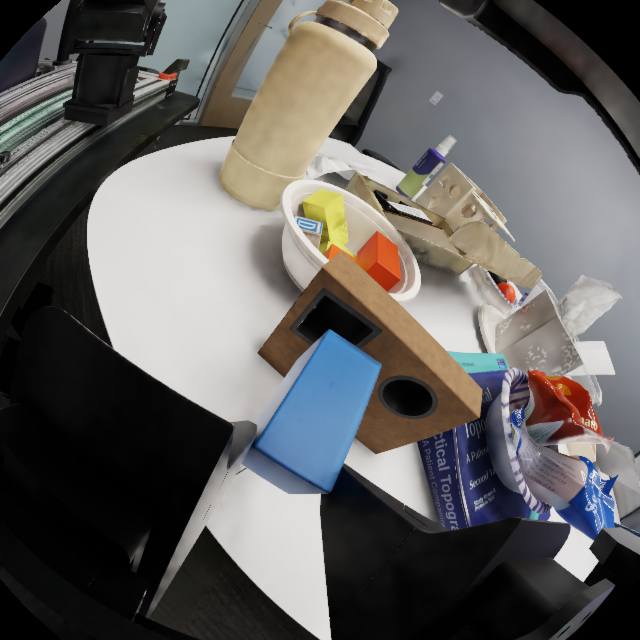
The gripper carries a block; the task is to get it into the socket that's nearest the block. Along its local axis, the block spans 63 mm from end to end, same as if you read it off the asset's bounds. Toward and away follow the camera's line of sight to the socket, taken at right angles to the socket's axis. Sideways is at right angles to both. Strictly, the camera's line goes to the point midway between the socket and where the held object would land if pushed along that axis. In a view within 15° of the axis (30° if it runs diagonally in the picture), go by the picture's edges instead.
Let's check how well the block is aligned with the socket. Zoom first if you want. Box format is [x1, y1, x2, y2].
[180, 200, 500, 520]
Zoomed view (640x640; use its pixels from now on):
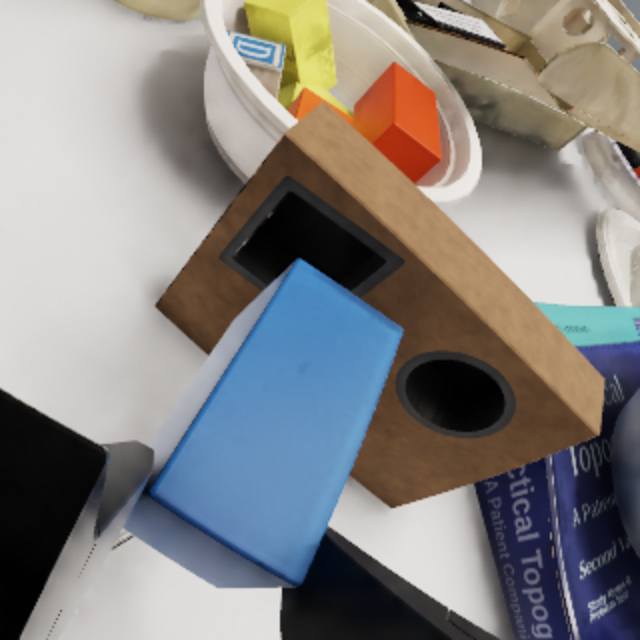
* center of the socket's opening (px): [303, 259]
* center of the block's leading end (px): [314, 322]
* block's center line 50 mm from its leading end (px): [217, 493]
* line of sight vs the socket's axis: 44 degrees
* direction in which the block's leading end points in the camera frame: [0.40, -0.57, 0.72]
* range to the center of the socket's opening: 15.5 cm
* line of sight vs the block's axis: 49 degrees
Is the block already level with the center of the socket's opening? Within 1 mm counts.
no
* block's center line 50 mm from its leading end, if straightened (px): [202, 482]
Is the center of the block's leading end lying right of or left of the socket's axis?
right
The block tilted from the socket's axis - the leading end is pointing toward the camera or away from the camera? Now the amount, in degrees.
toward, 1 degree
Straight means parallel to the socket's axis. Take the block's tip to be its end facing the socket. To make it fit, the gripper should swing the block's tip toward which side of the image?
Right
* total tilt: 4 degrees
